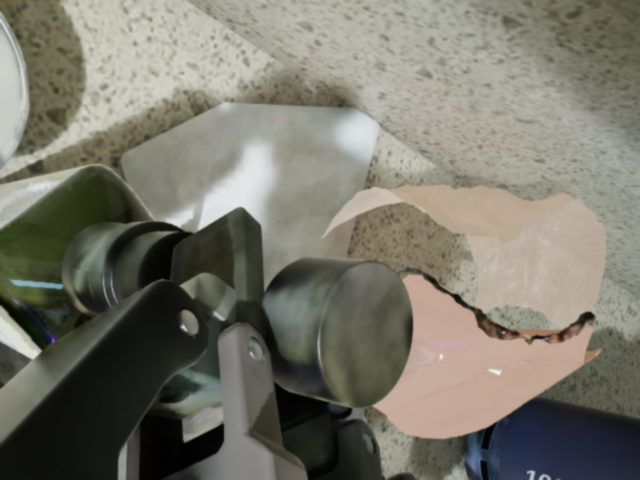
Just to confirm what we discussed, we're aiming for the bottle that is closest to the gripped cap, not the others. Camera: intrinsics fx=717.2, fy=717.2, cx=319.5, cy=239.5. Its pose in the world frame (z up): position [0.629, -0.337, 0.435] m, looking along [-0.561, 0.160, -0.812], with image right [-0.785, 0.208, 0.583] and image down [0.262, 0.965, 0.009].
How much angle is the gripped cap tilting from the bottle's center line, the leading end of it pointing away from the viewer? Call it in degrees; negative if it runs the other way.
-11

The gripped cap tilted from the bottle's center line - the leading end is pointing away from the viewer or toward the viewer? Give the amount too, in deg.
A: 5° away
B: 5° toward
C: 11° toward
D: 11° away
C

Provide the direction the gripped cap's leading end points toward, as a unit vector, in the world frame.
[0.17, -0.07, -0.98]

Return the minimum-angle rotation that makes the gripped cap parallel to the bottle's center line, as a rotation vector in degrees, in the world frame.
[4, 10, 0]

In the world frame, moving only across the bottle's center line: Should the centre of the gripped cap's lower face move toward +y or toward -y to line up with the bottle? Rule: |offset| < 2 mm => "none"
-y

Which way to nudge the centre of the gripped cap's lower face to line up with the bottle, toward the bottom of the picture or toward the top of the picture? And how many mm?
6 mm up

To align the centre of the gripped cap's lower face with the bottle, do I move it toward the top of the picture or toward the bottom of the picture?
up

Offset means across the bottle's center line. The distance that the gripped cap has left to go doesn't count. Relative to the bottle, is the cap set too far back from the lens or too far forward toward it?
Too far back from the lens, 14 mm.

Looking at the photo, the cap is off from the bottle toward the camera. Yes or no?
No
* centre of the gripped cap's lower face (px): [304, 323]
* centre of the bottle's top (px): [185, 280]
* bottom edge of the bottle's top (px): [176, 330]
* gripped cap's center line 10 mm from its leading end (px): [337, 329]
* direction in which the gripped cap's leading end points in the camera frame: [-0.72, -0.03, 0.69]
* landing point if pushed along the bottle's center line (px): [229, 310]
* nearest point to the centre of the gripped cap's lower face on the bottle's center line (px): [255, 289]
